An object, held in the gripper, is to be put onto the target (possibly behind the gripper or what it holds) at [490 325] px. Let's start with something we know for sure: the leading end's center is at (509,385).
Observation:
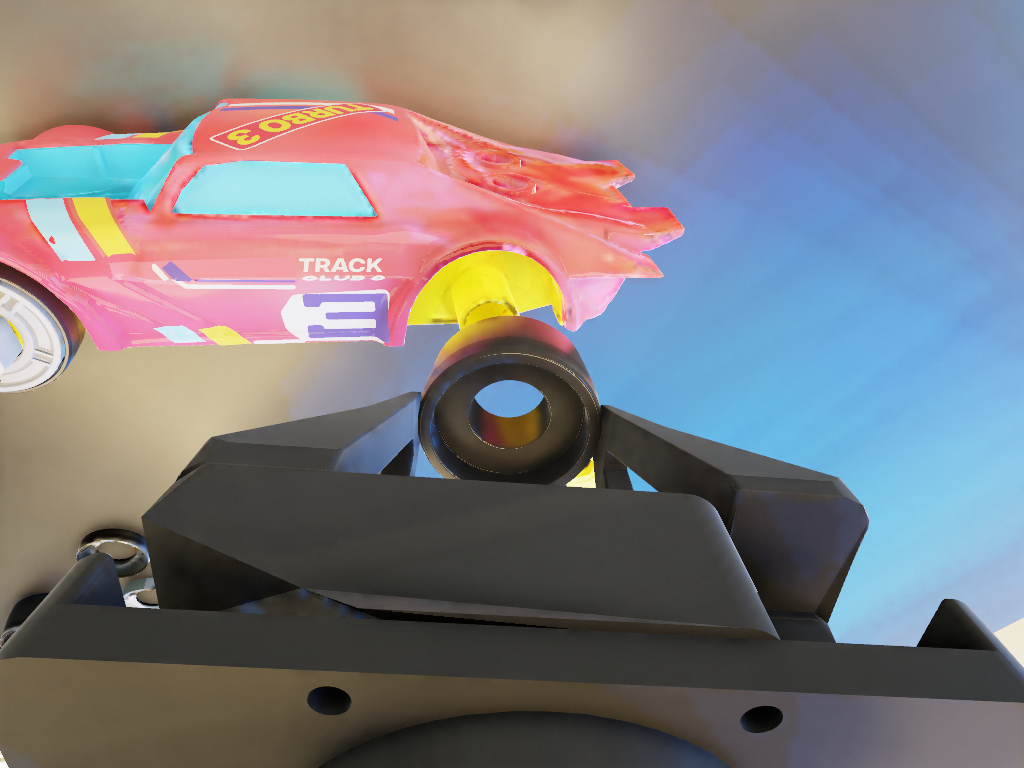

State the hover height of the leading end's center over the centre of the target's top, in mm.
31.9

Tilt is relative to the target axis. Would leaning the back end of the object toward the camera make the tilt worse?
Yes

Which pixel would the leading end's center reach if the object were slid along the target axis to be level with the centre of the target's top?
(490,325)

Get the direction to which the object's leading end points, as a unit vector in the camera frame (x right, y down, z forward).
[-0.01, -0.51, 0.86]

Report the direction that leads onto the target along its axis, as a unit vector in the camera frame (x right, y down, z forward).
[-0.19, -0.62, 0.76]

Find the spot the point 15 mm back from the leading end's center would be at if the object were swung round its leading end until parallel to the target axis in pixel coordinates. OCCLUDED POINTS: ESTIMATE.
(519,420)

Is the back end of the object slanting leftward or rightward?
It slants leftward.

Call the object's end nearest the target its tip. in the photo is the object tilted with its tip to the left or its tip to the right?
right

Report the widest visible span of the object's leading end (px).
155

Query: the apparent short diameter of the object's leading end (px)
132

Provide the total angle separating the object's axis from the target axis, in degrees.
13.0
